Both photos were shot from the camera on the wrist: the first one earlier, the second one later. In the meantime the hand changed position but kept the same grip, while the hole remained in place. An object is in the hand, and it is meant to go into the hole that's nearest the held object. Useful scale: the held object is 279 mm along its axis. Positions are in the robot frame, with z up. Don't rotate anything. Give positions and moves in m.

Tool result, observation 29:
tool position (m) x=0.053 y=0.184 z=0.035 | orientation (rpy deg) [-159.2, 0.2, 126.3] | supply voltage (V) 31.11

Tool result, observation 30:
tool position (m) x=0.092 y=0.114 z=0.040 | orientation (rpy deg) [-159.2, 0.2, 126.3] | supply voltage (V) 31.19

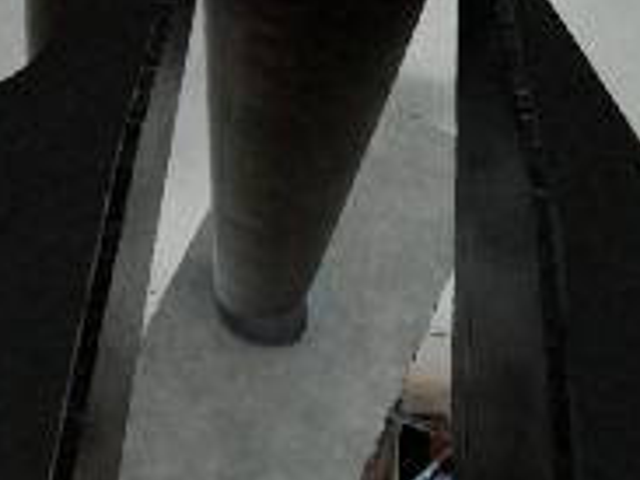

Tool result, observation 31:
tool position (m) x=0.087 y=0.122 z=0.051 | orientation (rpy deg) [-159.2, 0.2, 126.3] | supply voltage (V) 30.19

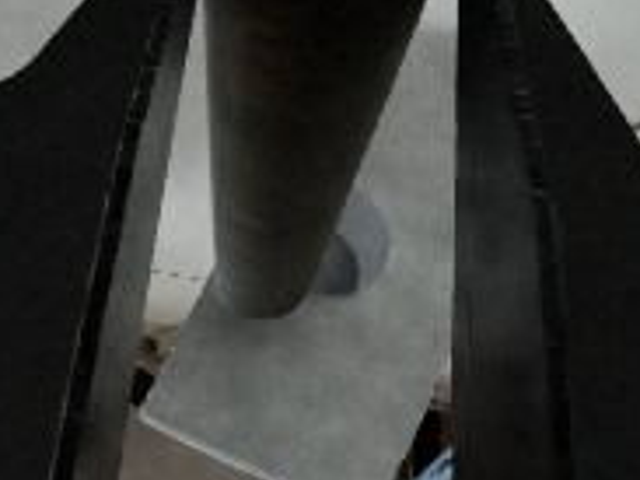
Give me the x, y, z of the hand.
x=0.087 y=0.122 z=0.051
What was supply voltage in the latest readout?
30.19 V
